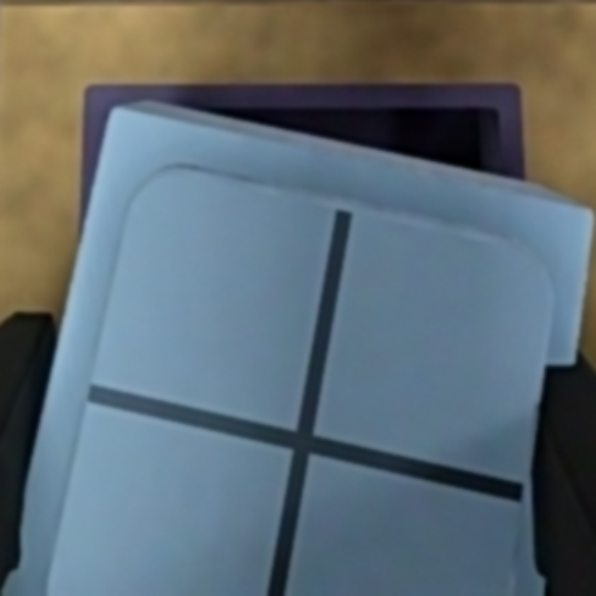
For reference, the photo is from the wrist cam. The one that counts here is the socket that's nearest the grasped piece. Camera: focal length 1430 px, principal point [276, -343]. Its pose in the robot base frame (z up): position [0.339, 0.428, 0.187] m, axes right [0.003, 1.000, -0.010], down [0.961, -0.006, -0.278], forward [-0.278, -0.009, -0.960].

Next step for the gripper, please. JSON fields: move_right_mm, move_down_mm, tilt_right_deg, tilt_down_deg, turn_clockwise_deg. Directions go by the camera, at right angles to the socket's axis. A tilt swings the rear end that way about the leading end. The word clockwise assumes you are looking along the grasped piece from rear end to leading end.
{"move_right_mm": 0.2, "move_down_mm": -0.1, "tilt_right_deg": 0, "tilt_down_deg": 0, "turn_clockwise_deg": -12}
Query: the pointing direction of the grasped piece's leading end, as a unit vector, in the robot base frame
[0.00, 0.01, -1.00]
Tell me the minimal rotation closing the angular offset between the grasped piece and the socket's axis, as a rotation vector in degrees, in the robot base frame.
[0, 0, 0]
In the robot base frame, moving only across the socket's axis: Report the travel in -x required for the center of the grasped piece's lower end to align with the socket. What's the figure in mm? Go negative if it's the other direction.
0
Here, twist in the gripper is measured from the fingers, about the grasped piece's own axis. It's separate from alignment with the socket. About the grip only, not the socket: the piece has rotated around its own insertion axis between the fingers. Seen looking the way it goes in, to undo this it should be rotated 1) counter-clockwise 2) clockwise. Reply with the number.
1
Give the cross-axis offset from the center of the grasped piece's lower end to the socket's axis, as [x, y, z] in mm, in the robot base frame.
[-0.1, 0.2, 0.0]
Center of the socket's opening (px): [303, 319]
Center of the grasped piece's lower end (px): [302, 361]
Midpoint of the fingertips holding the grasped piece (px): [280, 384]
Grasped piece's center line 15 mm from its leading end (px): [302, 407]
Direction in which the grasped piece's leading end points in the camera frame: [0.02, 0.28, 0.96]
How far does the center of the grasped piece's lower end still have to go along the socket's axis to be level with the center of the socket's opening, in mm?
Hard to tell when looking along the axis: roughly 6 to 21 mm. A look from the side would help.
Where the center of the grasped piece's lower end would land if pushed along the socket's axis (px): [301, 321]
